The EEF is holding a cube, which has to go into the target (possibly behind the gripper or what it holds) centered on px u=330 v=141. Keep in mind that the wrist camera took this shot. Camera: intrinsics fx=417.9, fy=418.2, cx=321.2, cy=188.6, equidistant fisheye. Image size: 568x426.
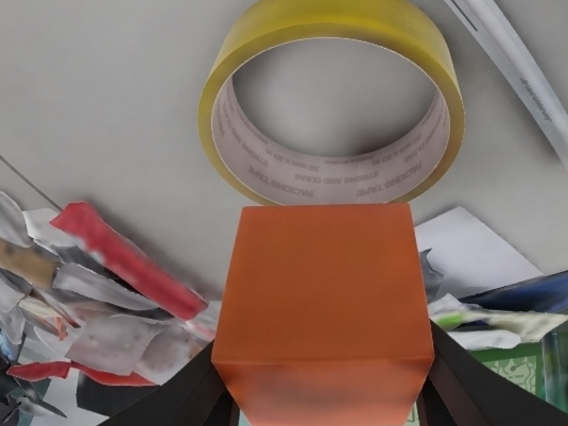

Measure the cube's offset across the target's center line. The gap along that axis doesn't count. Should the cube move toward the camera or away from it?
toward
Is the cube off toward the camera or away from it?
away
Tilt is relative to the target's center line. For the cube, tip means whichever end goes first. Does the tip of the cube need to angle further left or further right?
Further right
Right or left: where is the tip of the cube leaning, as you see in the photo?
left
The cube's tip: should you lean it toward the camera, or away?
toward
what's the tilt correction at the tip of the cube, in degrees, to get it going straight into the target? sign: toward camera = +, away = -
+9°
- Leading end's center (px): (327, 259)
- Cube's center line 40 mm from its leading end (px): (328, 373)
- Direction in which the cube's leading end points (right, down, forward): [0.00, -0.66, 0.76]
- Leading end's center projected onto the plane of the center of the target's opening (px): (331, 191)
